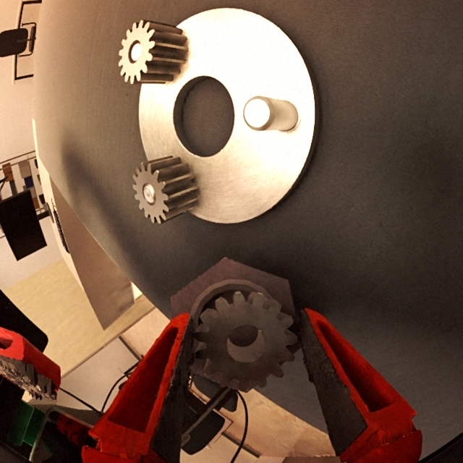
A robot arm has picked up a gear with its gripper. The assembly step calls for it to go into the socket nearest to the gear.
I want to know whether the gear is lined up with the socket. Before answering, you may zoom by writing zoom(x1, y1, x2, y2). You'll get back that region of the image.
zoom(150, 250, 310, 410)
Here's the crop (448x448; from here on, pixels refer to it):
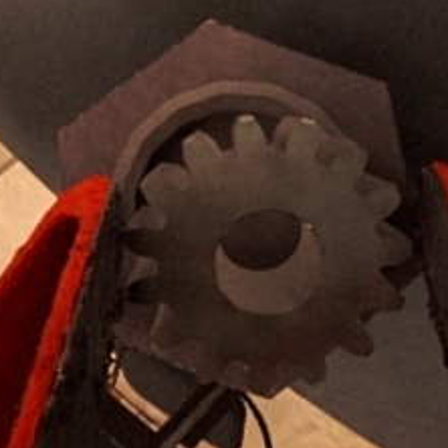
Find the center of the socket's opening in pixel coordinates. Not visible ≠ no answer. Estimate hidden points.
[238, 205]
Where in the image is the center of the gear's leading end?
[259, 230]
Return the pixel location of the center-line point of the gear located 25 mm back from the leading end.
[269, 262]
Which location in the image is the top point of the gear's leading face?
[259, 113]
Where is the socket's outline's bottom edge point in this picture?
[238, 321]
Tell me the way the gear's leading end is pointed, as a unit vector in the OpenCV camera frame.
[-0.01, 0.25, 0.97]
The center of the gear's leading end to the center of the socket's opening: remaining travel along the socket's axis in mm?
Can't tell exactly when looking along the axis: probably 0 to 13 mm. A look from the side would settle it.
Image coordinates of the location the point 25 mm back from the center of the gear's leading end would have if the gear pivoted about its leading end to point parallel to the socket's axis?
[265, 224]
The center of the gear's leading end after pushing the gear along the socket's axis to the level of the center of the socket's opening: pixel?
[258, 231]
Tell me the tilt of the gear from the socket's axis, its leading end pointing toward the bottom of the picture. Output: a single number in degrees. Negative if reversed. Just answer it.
-13
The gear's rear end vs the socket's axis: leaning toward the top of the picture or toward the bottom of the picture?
Down
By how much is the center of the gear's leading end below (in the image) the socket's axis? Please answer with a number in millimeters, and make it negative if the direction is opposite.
5
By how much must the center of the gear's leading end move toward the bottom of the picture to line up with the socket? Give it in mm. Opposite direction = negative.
-5
